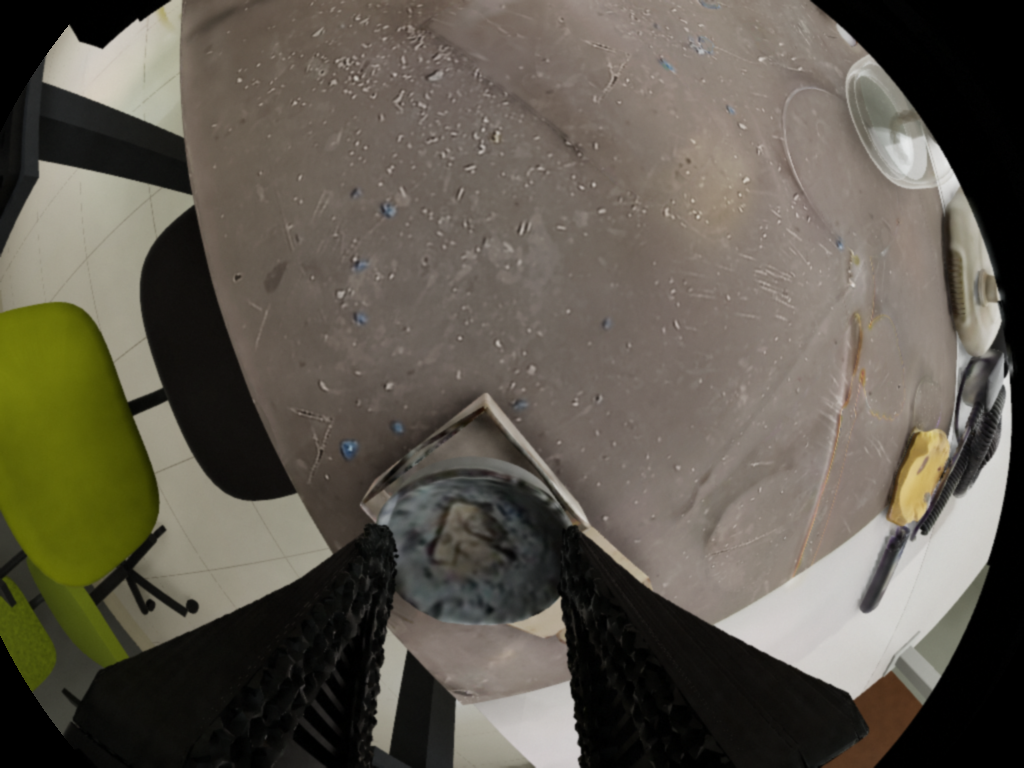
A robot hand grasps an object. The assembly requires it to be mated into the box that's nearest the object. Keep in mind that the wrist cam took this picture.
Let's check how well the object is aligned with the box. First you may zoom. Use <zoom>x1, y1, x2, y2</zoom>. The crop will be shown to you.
<zoom>280, 310, 700, 730</zoom>
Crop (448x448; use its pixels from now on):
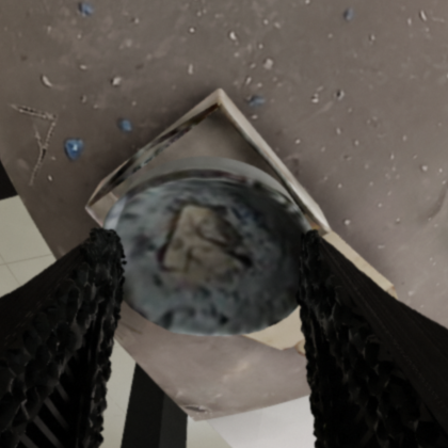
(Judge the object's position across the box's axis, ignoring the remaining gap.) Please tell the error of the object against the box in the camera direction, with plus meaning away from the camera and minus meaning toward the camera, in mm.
-3 mm
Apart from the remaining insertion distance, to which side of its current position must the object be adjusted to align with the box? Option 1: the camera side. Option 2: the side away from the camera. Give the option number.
2
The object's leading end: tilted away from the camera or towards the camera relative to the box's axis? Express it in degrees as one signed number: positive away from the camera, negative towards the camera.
+1
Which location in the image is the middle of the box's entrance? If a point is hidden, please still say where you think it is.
(208, 225)
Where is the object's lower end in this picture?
(208, 238)
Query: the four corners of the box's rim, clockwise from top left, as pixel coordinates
(87, 208), (219, 106), (329, 234), (201, 312)
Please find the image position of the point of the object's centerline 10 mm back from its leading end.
(207, 260)
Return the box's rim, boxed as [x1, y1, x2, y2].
[87, 106, 329, 312]
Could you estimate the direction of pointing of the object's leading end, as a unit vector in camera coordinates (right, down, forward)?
[-0.05, -0.20, 0.98]
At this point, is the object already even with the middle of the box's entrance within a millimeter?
no
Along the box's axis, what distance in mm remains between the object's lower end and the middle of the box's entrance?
11 mm
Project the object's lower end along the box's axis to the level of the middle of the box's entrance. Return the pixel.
(209, 216)
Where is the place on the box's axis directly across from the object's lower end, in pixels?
(207, 248)
